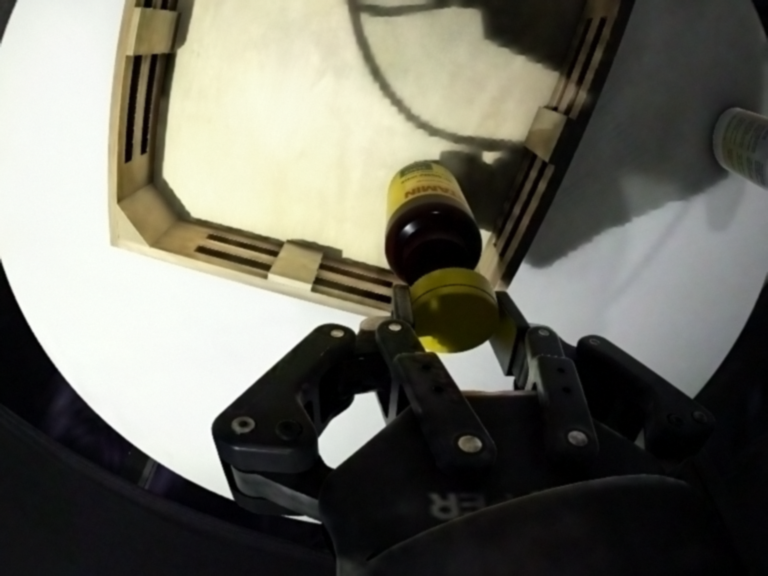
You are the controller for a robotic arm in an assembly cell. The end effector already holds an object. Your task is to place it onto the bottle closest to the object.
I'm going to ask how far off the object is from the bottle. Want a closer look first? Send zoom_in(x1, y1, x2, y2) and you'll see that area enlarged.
zoom_in(340, 160, 520, 340)
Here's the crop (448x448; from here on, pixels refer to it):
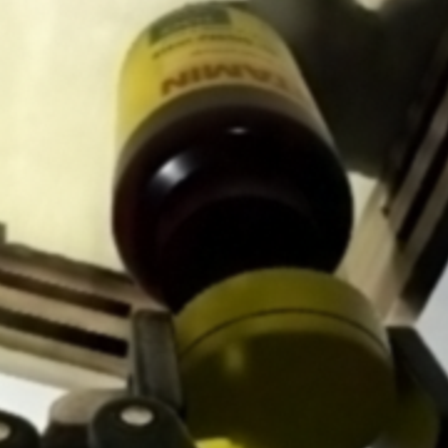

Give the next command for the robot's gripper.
Tilt the object's tail end 3 deg right and 10 deg closer to the camera, pivoting on its leading end. Move the object 0.3 cm left and 0.8 cm closer to the camera. Then guide it straight on.
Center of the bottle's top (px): (243, 272)
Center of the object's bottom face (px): (275, 352)
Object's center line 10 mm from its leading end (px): (280, 394)
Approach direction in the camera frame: [0.03, -0.54, 0.84]
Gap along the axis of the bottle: 1.7 cm
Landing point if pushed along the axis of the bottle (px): (265, 303)
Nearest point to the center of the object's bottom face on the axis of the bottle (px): (252, 319)
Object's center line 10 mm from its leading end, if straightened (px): (281, 386)
